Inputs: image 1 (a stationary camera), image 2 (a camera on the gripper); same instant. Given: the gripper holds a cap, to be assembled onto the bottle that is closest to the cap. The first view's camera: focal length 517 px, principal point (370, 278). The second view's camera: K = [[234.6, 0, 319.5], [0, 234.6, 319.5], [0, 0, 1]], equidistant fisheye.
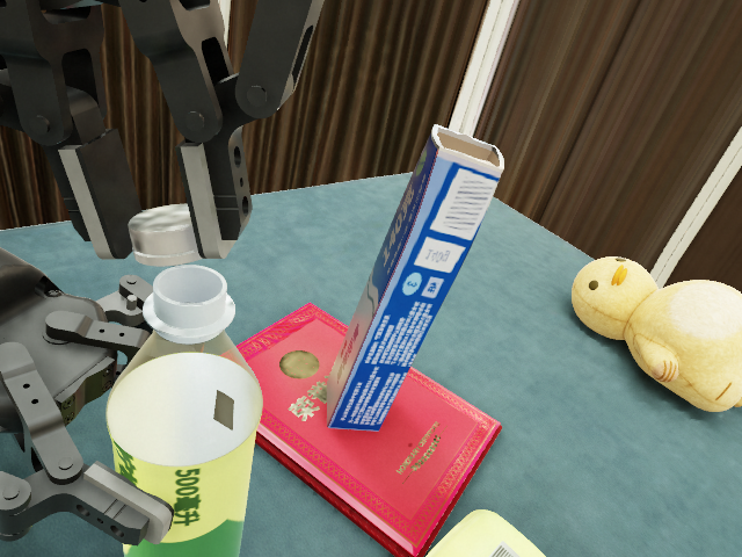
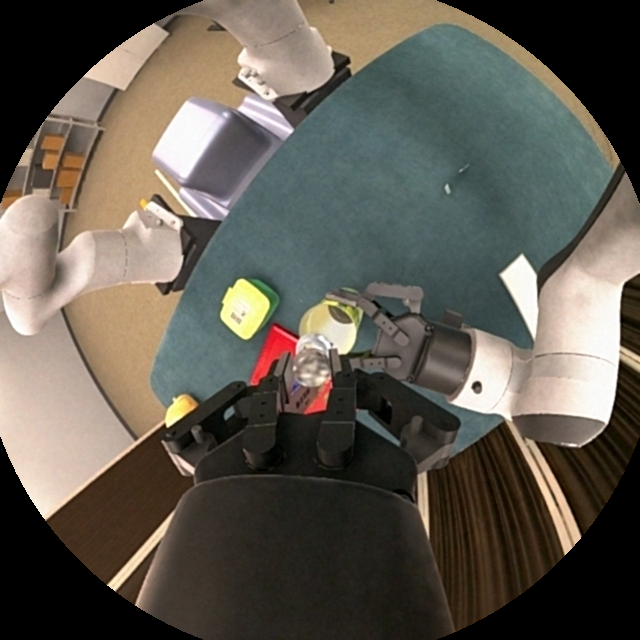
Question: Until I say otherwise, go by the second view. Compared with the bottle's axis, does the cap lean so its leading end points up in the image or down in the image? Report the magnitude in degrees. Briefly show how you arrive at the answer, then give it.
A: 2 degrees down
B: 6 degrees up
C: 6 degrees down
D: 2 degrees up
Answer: Leading end at (311, 363)
10 mm back along its center line: (311, 370)
If it were straight, that would be at (307, 369)
The difference has a component of 1.3 px down in the image
At about 1.21 px/mm, that's 1.3 / 1.21 = 1.1 mm
Its back end leans asin(1.1 / 10) = 6° that way, so its leading end points up in the image
Final answer: B
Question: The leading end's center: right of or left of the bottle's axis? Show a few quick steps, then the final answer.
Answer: Leading end at (311, 363), bottle at (310, 356)
Gap along the axis ≈ 12.6 mm
Pushed straight on, it lands at (316, 357)
Its miss has a component of 5.8 px right
Scale that way ≈ 1.18 px/mm
Offset = 5.8 / 1.18 = 4.9 mm
Final answer: right
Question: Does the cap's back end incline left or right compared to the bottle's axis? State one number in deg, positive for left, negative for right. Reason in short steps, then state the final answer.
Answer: Leading end at (311, 363)
10 mm back along its center line: (311, 370)
If it were straight, that would be at (307, 369)
The difference has a component of 3.6 px right
At about 1.32 px/mm, that's 3.6 / 1.32 = 2.7 mm
Its back end leans asin(2.7 / 10) = 16° that way, so its leading end points left
Final answer: -16
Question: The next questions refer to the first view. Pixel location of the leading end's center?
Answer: (178, 249)
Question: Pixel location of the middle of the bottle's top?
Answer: (190, 283)
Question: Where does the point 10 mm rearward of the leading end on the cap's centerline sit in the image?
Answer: (172, 222)
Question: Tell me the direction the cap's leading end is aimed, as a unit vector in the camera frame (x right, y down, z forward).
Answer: [0.04, 0.90, 0.44]
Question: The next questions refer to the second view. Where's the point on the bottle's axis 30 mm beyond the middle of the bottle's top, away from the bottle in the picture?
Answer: (297, 372)
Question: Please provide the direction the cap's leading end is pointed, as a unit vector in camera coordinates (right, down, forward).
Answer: [-0.02, -0.36, 0.93]
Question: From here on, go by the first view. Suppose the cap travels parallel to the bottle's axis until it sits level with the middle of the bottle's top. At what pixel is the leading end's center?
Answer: (178, 279)
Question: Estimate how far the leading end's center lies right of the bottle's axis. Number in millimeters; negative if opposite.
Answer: -4.3
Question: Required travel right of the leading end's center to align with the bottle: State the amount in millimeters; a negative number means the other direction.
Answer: +4.3
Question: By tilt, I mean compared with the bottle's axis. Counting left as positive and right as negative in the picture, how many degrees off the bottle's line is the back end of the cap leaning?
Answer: 12°
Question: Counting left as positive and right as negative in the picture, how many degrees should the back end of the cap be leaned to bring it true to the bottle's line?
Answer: -12°
